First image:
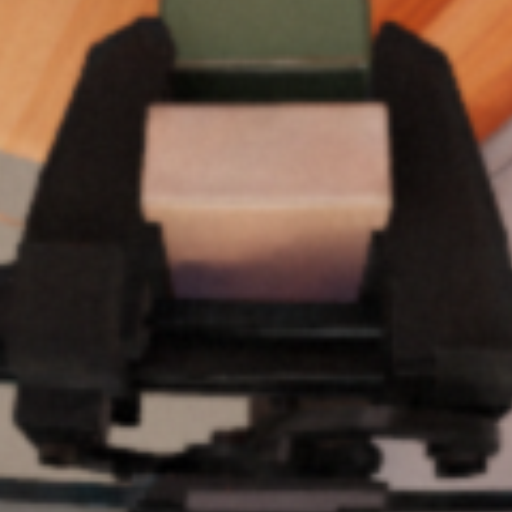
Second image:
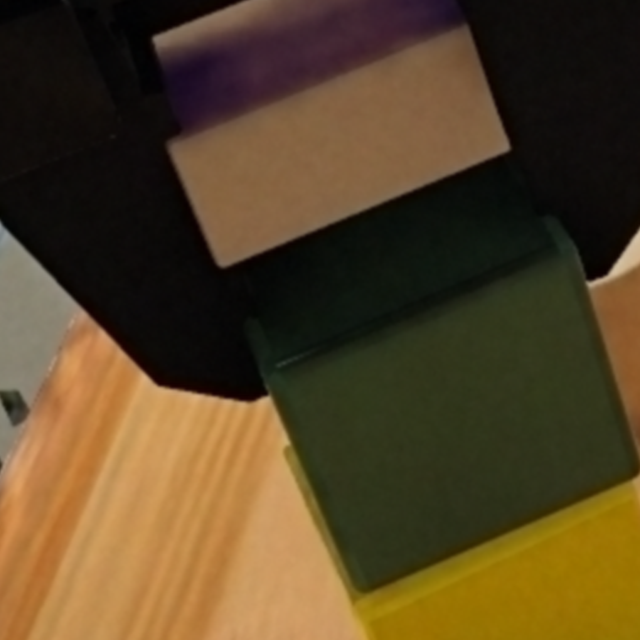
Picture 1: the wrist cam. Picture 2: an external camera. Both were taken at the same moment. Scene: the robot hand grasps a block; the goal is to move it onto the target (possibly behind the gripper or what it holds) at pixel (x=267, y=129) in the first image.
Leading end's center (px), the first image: (269, 161)
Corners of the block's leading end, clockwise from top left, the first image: (147, 99), (387, 99), (372, 213), (170, 212)
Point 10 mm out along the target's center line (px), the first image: (266, 189)
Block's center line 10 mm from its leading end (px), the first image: (267, 227)
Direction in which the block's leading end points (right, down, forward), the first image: [0.06, -0.79, 0.60]
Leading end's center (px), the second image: (340, 123)
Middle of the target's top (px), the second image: (375, 222)
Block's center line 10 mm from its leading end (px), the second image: (307, 36)
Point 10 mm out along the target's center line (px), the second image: (343, 137)
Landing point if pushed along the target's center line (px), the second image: (367, 194)
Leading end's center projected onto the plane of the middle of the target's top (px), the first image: (269, 110)

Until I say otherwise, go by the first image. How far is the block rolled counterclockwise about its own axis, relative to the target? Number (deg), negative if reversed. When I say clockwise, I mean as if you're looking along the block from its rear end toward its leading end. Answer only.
-1

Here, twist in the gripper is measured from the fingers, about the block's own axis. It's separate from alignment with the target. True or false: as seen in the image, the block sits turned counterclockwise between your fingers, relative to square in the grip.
True

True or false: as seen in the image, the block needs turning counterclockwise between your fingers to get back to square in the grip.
False

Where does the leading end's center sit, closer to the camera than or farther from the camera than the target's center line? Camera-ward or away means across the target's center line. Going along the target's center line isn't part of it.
Closer

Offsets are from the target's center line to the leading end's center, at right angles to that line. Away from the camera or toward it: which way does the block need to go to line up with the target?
away

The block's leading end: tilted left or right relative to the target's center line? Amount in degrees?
0°

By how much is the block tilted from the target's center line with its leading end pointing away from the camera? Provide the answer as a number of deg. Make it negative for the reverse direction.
-1

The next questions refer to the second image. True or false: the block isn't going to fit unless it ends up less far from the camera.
True

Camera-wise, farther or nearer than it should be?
Farther
